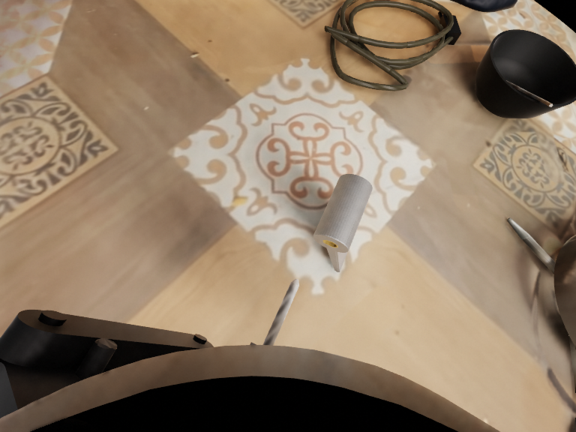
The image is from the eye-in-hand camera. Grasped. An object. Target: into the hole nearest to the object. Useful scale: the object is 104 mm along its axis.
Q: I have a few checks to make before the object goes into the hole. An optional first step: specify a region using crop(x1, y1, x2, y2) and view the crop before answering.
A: crop(230, 210, 370, 350)
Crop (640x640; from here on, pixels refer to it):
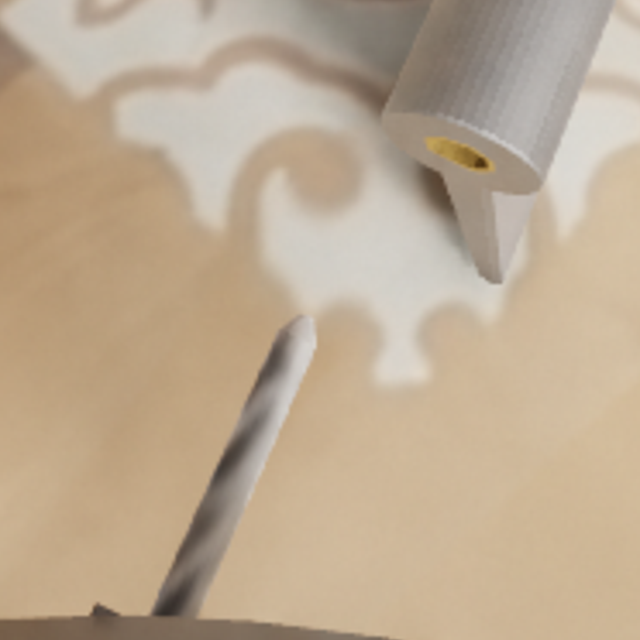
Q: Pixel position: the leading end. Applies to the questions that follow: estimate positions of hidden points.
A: [307, 316]
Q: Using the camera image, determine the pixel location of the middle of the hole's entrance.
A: [459, 154]
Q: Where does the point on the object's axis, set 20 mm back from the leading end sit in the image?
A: [239, 467]
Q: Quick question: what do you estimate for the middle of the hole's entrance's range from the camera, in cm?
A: 16.5 cm
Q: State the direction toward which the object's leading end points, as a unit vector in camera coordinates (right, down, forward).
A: [0.42, -0.86, 0.28]
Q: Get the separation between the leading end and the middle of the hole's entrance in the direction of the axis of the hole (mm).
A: 28.8 mm
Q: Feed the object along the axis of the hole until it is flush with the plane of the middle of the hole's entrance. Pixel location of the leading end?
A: [394, 121]
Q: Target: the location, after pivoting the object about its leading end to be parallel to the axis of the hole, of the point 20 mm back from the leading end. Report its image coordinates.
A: [239, 467]
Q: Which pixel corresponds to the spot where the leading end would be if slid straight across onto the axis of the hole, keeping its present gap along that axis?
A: [376, 351]
